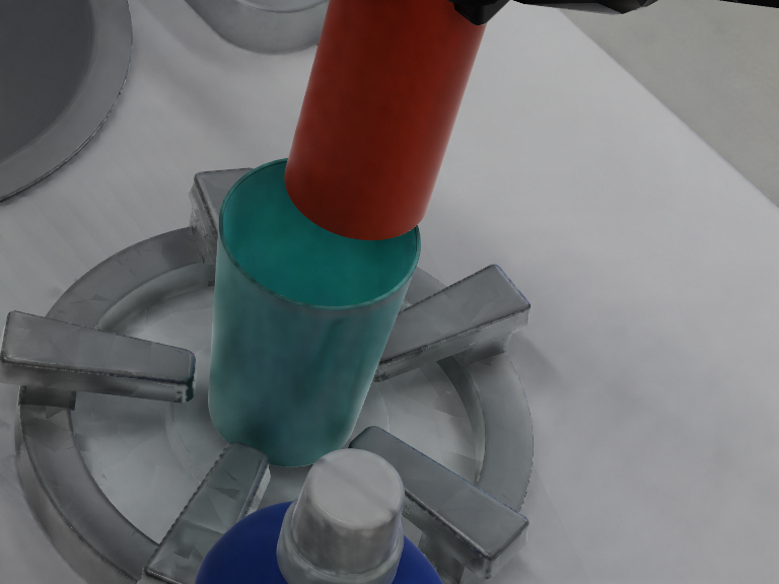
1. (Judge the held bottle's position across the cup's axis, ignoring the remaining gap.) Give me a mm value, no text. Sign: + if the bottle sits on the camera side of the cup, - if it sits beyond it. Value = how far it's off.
-11
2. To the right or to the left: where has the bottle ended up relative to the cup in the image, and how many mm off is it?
To the right, 6 mm
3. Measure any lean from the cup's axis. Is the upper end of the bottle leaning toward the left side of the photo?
No
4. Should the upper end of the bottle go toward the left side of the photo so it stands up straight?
Yes
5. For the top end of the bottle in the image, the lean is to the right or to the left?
right
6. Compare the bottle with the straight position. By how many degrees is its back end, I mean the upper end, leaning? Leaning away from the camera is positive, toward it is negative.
+4°
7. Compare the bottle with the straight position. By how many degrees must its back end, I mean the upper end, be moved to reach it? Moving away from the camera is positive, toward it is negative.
-4°
